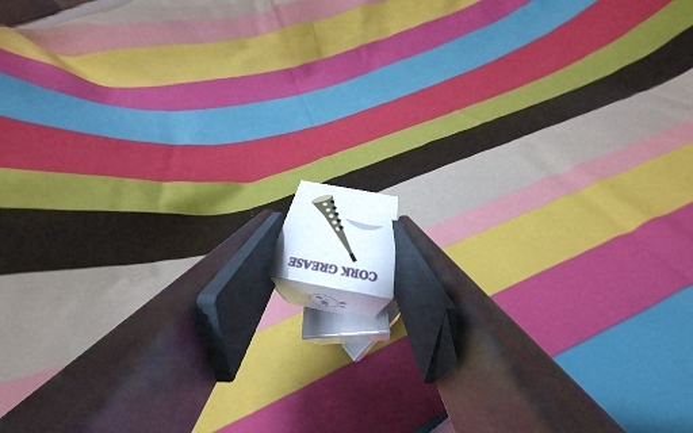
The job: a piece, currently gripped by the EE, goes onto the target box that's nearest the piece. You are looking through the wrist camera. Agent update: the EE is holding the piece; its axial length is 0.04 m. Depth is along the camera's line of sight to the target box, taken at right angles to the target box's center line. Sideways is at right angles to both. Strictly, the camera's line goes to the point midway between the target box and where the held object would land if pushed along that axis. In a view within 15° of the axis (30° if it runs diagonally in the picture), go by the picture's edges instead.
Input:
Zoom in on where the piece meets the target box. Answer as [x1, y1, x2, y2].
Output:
[260, 190, 440, 370]
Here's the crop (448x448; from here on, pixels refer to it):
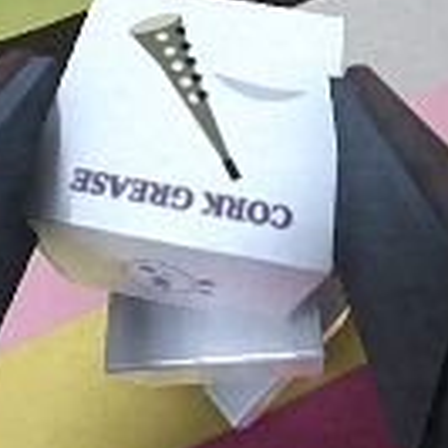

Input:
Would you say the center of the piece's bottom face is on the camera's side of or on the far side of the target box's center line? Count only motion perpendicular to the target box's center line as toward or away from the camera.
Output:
far side

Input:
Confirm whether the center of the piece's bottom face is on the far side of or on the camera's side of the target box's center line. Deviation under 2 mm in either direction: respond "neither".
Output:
far side

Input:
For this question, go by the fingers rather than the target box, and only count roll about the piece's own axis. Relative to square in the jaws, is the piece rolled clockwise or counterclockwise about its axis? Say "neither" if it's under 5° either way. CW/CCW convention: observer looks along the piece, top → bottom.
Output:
clockwise

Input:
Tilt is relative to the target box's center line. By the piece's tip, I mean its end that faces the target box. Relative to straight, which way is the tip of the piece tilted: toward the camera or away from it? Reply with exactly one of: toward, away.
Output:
away

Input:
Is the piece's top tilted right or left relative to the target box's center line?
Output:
right

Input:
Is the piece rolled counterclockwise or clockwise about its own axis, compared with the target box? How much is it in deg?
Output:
13° clockwise

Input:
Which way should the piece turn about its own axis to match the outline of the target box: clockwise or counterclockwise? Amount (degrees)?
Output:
13° counterclockwise
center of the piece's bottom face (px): (192, 200)
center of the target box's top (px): (207, 237)
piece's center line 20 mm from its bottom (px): (195, 158)
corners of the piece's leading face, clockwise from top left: (123, 100), (297, 132), (279, 326), (64, 283)
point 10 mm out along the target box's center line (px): (199, 221)
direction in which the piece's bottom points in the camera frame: [-0.06, 0.57, 0.82]
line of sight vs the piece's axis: 20°
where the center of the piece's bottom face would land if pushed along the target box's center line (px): (195, 208)
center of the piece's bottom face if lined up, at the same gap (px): (203, 231)
